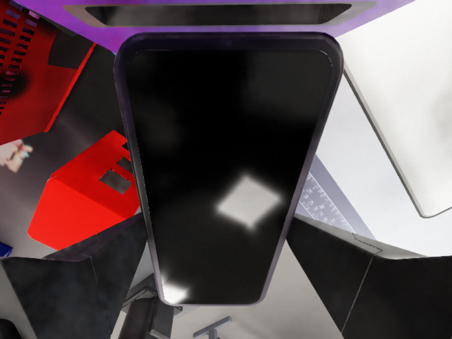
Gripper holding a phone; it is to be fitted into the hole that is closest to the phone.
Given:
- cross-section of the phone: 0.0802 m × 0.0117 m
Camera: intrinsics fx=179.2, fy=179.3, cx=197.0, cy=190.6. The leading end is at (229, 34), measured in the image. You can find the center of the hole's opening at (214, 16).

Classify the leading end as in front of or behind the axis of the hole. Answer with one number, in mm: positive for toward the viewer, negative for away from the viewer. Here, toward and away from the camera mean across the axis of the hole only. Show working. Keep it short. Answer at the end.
Leading end at (229, 34), hole at (214, 16)
Gap along the axis ≈ 6.6 mm
Pushed straight in, it lands at (230, 7)
Its miss has a component of 8.2 px toward the viewer
Scale that way ≈ 1.28 px/mm
Offset = 8.2 / 1.28 = 6.4 mm
Answer: +6.4

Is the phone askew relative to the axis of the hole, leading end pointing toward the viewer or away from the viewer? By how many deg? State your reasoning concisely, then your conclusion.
Leading end at (229, 34)
50 mm back along its center line: (219, 170)
If it were straight, that would be at (220, 173)
The difference has a component of 2.6 px away from the viewer
At about 0.77 px/mm, that's 2.6 / 0.77 = 3.4 mm
Its rear end leans asin(3.4 / 50) = 4° that way, so its leading end points toward the viewer
Answer: 4° toward

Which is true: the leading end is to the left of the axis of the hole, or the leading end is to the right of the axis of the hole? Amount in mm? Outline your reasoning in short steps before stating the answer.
Leading end at (229, 34), hole at (214, 16)
Gap along the axis ≈ 6.6 mm
Pushed straight in, it lands at (230, 7)
Its miss has a component of 16.1 px to the right
Scale that way ≈ 3.01 px/mm
Offset = 16.1 / 3.01 = 5.3 mm
Answer: 5.3 mm right

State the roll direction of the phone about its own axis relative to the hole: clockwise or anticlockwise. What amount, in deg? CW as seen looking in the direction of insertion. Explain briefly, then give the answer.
Across its leading end, its midline runs from (130, 34) to (327, 33)
Matched to the hole, that would run from (131, 35) to (329, 33)
So it's rolled about 2° clockwise
Answer: 2° clockwise

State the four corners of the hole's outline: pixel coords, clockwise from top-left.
(80, 6), (357, 3), (323, 24), (106, 26)

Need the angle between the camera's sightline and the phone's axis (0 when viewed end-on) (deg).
80

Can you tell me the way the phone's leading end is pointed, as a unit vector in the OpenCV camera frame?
[0.00, -0.86, -0.51]

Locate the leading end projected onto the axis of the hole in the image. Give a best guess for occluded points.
(213, 40)
